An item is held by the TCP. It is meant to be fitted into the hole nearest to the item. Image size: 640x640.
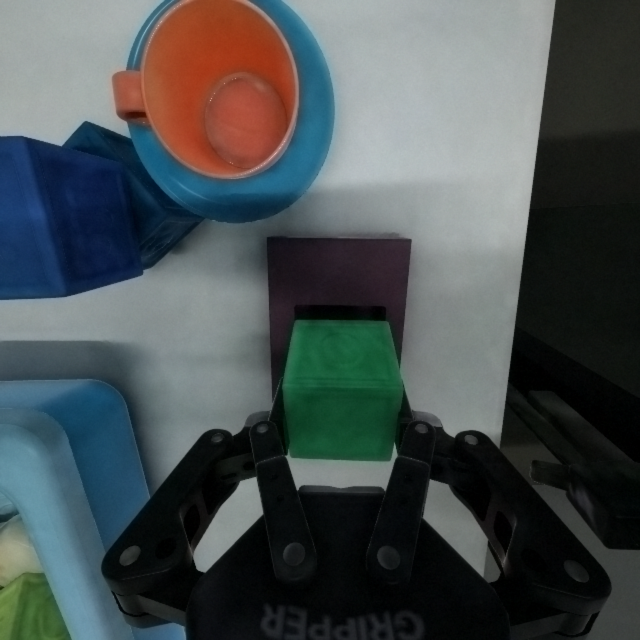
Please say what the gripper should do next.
Tilt the item's back end 17° towards the camera, pivoting on its leading end. Then push it straight in.
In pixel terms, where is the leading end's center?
[340, 355]
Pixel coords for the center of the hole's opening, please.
[338, 348]
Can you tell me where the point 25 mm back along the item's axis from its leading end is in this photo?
[340, 384]
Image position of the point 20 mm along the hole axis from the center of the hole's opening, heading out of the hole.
[339, 361]
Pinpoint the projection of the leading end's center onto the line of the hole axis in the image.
[339, 354]
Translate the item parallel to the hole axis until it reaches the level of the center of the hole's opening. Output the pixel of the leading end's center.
[340, 349]
